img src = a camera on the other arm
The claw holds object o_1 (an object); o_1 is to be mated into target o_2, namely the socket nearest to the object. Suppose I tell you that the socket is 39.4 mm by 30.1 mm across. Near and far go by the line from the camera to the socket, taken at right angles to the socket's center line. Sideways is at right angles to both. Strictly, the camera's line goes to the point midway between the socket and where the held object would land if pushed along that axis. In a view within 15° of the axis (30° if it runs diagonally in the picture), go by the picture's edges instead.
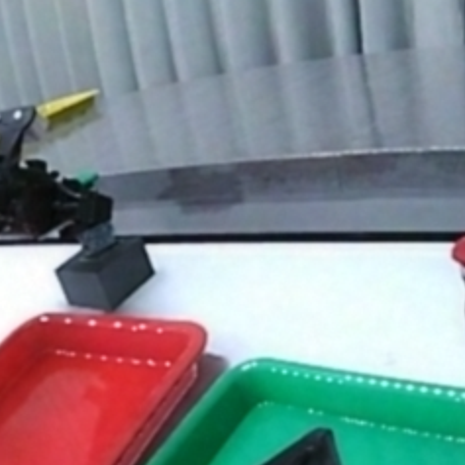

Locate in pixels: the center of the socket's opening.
x=101, y=250

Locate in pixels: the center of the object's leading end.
x=98, y=245

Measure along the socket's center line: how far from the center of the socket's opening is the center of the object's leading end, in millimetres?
3.9 mm

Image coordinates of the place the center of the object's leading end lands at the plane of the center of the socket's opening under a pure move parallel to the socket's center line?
x=99, y=248

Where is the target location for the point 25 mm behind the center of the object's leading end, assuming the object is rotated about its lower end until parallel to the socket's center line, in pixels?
x=90, y=223

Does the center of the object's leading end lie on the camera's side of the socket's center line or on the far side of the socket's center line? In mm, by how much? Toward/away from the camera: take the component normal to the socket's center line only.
Unclear from this view: probably between 1.0 mm to the camera's side and 27.0 mm to the far side. I'd look again from closer, or from another side.

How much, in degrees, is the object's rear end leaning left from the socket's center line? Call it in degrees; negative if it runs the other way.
-6
